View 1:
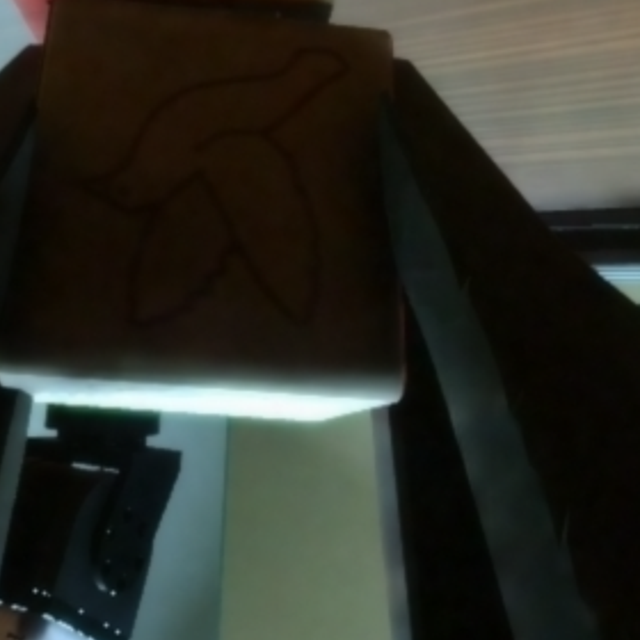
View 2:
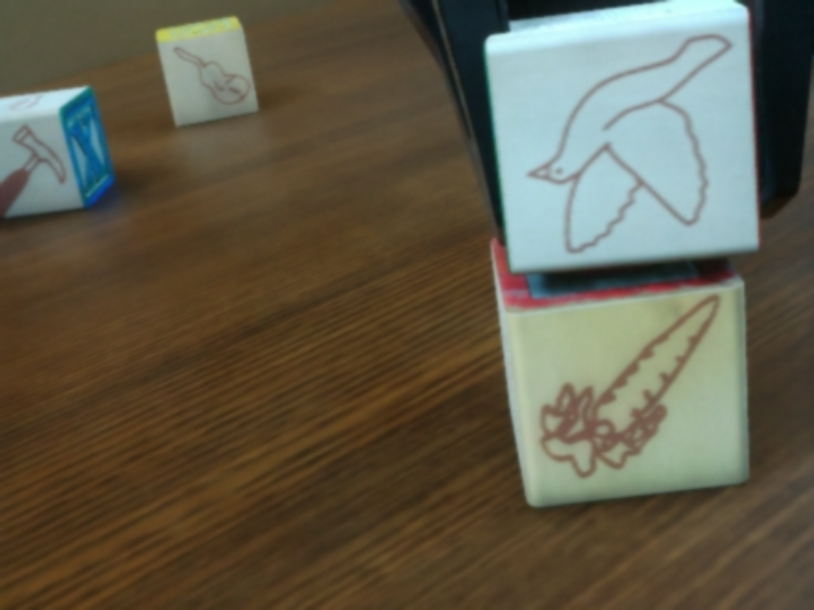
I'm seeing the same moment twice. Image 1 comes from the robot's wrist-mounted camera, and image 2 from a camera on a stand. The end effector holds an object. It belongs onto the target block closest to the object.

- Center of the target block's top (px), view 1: (174, 40)
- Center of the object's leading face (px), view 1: (204, 63)
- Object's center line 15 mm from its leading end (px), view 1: (193, 219)
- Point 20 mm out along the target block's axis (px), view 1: (156, 253)
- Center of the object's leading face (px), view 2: (628, 238)
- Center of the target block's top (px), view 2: (606, 256)
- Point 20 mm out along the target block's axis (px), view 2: (595, 112)
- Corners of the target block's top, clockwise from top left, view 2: (488, 234), (692, 207), (748, 283), (504, 314)
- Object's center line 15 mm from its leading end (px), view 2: (619, 128)
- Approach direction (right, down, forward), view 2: [0.14, 0.91, 0.39]
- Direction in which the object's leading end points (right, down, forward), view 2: [0.13, 0.95, 0.29]
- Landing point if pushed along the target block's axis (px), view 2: (629, 253)
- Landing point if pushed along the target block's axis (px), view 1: (206, 42)
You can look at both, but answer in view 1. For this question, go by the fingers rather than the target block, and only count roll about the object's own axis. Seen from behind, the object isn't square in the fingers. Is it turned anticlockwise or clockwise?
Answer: clockwise
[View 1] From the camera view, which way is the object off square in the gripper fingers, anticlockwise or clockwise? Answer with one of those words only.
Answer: clockwise
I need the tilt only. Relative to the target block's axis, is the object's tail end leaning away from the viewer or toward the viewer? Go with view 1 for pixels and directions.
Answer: Toward
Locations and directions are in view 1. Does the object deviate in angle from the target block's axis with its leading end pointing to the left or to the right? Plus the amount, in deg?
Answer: 0 degrees
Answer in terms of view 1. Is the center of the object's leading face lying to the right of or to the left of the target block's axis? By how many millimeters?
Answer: 3.2 mm right
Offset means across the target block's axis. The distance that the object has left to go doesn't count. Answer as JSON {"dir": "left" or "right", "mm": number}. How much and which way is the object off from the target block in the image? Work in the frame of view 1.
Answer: {"dir": "right", "mm": 3.2}
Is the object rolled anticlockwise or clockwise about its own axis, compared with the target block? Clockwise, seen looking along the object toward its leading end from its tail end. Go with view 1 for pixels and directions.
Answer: Clockwise
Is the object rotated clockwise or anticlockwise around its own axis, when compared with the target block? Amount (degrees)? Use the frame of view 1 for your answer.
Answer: 8 degrees clockwise
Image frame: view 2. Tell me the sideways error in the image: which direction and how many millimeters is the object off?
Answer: Right, 3.2 mm
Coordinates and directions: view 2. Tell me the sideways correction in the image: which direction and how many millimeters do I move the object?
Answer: Left, 3.2 mm
